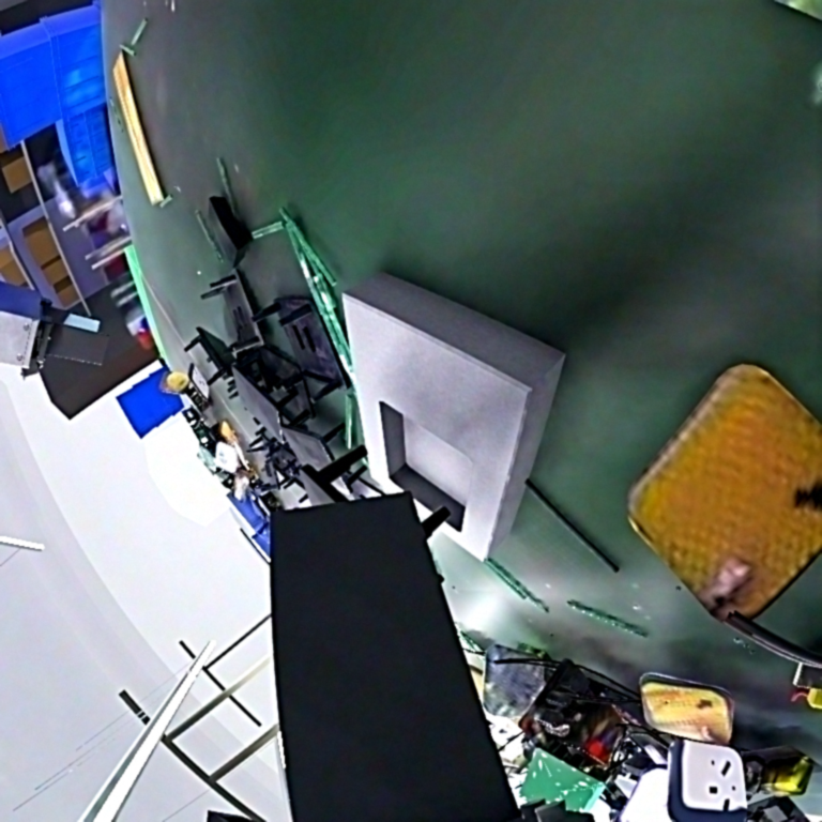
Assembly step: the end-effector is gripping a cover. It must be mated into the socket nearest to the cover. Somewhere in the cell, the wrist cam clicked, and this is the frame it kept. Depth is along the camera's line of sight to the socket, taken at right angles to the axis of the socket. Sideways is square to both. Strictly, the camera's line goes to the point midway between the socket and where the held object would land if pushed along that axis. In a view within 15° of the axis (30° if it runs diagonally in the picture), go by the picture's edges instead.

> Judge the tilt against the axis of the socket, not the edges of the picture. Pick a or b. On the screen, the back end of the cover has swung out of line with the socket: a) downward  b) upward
b

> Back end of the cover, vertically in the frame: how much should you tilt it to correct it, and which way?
3°, down

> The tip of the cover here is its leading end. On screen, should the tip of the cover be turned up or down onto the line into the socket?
up

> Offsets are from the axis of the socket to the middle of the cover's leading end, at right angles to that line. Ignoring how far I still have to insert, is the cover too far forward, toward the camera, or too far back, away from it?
It's too far forward.

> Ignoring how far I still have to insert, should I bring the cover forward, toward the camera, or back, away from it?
I should bring it back.

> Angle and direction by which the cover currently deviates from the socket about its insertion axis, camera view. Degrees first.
3° counterclockwise
